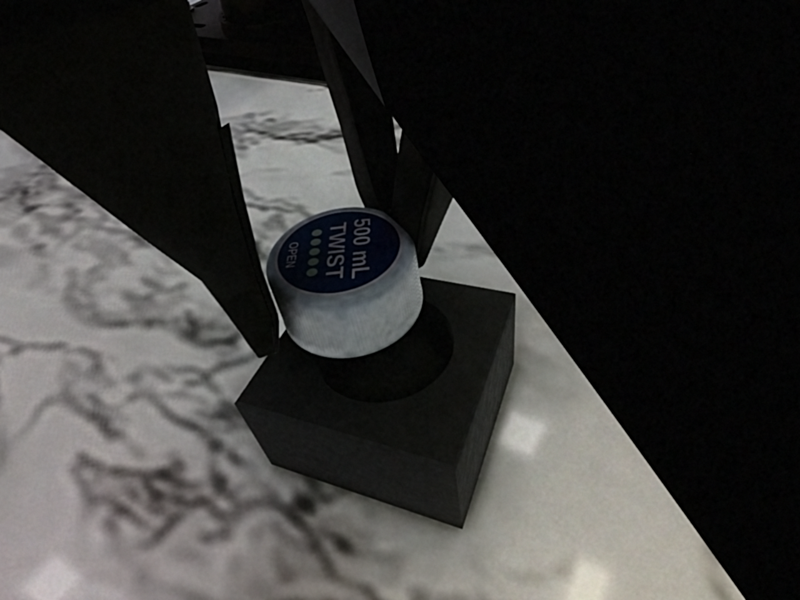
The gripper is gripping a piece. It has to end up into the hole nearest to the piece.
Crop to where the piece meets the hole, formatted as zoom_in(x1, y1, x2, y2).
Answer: zoom_in(210, 110, 510, 410)
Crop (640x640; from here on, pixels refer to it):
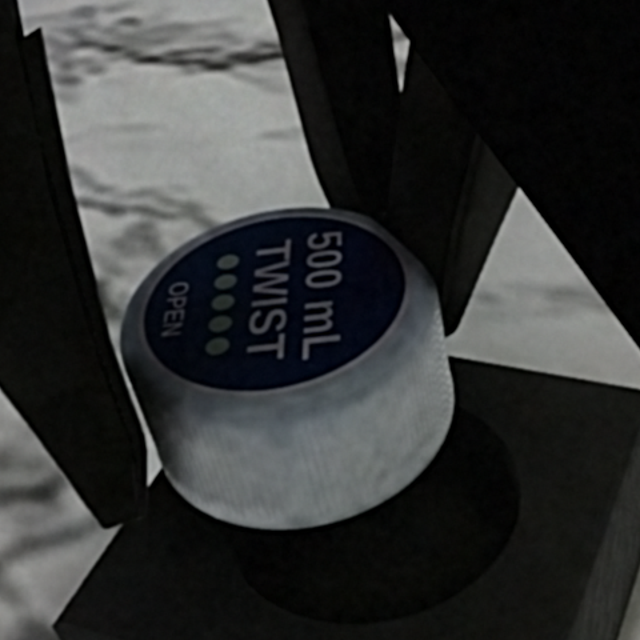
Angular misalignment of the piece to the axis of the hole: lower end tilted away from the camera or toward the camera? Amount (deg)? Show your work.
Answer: If it were straight, the piece would be seen about 46° from end-on
It's seen about 46° from end-on
Its top leans 46 - 46 = 0°
Answer: 0°
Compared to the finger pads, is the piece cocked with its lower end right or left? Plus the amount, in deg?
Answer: 0°
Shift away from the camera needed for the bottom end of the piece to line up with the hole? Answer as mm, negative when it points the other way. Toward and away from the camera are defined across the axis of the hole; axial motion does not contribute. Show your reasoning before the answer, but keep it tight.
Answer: Lower end at [305, 411], hole at [371, 498]
Gap along the axis ≈ 11.2 mm
Pushed straight in, it lands at [324, 483]
Its miss has a component of 25.5 px away from the camera
Scale that way ≈ 6.92 px/mm
Offset = 25.5 / 6.92 = 3.7 mm
Answer: -3.7
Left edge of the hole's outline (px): [225, 535]
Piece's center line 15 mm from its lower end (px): [275, 300]
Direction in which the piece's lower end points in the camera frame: [0.12, 0.69, 0.71]
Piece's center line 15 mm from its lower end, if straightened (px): [274, 299]
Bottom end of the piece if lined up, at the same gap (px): [354, 425]
